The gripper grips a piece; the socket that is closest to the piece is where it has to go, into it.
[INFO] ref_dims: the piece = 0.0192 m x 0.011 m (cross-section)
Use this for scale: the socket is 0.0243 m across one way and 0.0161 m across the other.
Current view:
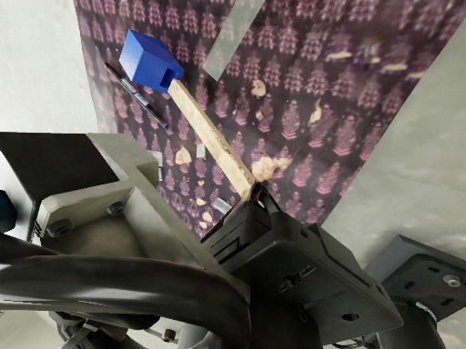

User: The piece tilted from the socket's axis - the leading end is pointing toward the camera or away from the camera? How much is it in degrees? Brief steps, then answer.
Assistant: Leading end at x=173, y=86
50 mm back along its center line: x=191, y=110
If it were straight, that would be at x=191, y=110
The difference has a component of 0.8 px toward the camera
At about 0.61 px/mm, that's 0.8 / 0.61 = 1.3 mm
Its back end leans asin(1.3 / 50) = 1° that way, so its leading end points away from the camera
Final answer: Away, 1 degree
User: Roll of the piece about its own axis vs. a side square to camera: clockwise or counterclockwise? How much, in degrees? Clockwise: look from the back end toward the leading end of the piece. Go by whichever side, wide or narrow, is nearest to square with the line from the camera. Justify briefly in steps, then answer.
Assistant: Across its leading end, its midline runs from x=171, y=92 to x=176, y=79
Square to the camera, that would run from x=167, y=90 to x=179, y=81
So it's rolled about 32° counterclockwise
Final answer: Counterclockwise, 32 degrees
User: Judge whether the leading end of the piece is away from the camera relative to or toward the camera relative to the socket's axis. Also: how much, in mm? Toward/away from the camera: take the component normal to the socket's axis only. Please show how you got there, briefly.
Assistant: Leading end at x=173, y=86, socket at x=168, y=79
Gap along the axis ≈ 2.9 mm
Pushed straight in, it lands at x=172, y=84
Its miss has a component of 6.8 px away from the camera
Scale that way ≈ 0.72 px/mm
Offset = 6.8 / 0.72 = 9.4 mm
Final answer: Away, 9.4 mm
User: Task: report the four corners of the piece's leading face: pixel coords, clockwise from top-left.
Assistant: x=172, y=78, x=180, y=80, x=174, y=93, x=167, y=91
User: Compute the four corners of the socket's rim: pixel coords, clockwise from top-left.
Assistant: x=167, y=67, x=178, y=73, x=170, y=89, x=159, y=85
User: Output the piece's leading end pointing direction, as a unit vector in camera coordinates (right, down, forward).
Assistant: [-0.54, -0.76, 0.36]
